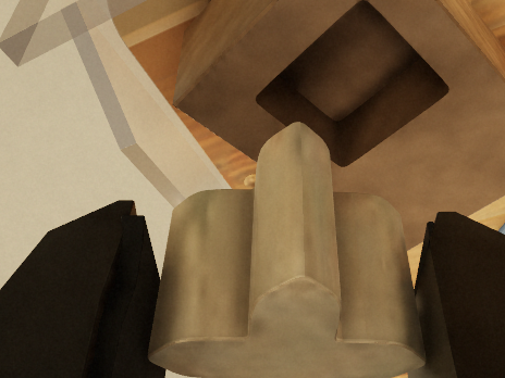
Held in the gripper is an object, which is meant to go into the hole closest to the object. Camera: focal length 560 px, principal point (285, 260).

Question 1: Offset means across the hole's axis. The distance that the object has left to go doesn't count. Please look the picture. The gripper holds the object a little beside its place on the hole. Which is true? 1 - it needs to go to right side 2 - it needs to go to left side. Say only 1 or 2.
1
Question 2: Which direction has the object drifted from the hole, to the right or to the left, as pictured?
It has drifted to the left.
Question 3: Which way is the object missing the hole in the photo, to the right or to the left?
It's missing it to the left.
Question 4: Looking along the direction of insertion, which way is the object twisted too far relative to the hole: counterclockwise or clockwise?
clockwise
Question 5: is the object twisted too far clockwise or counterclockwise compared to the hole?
clockwise
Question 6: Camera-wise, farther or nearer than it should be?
Nearer
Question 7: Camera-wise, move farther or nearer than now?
Farther
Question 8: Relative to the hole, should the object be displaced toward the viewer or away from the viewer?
Away from the viewer
